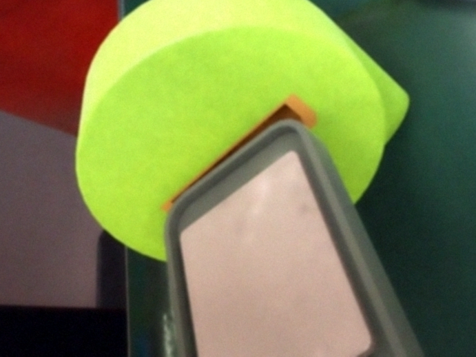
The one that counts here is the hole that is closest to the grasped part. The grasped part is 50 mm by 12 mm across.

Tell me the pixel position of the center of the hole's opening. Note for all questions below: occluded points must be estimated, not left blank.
(239, 164)
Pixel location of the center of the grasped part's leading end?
(238, 168)
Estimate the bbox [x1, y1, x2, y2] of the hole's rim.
[170, 105, 305, 214]
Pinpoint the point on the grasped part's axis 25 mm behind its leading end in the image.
(259, 244)
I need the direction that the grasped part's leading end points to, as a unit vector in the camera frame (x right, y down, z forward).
[-0.24, -0.63, 0.74]
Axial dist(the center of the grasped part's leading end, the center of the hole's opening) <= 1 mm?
No
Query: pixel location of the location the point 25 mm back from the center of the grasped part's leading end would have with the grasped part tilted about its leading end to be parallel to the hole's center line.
(255, 237)
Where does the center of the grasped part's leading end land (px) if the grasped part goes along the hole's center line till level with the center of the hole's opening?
(228, 128)
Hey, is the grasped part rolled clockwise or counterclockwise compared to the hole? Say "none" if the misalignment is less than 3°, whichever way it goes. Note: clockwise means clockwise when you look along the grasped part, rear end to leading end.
none
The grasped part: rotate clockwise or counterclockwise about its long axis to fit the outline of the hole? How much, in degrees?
2° counterclockwise
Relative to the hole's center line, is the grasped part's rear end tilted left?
No
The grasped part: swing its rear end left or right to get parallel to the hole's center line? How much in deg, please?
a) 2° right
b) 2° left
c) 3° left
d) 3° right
b
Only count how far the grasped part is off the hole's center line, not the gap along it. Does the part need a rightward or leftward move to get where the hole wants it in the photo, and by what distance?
Rightward, 1 mm
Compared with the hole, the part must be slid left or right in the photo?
Right
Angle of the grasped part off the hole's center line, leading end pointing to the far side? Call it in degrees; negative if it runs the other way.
-7
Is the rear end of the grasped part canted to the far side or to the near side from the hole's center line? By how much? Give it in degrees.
7° to the far side
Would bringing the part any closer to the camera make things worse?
Yes
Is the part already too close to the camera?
Yes
